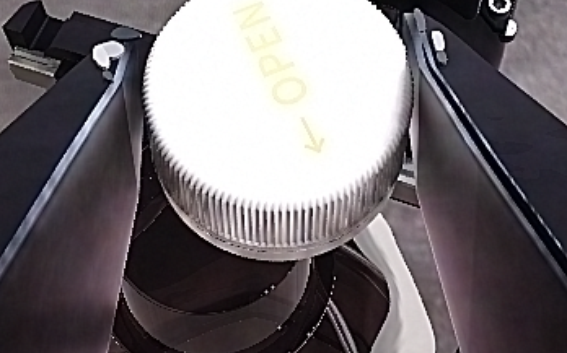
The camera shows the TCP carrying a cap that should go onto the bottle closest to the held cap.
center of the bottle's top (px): (208, 211)
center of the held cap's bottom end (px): (279, 138)
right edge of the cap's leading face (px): (401, 125)
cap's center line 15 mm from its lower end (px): (278, 77)
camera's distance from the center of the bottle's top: 12.9 cm

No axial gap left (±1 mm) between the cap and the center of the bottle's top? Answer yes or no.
no
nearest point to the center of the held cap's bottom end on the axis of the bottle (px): (205, 191)
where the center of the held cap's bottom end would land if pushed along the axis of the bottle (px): (280, 159)

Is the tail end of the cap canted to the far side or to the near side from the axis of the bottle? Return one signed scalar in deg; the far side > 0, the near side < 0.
-3

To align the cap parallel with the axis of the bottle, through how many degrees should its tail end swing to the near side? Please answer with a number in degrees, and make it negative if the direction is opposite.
-3

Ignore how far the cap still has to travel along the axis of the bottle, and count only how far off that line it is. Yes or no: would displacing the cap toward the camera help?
Yes

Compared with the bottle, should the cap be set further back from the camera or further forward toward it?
Further forward
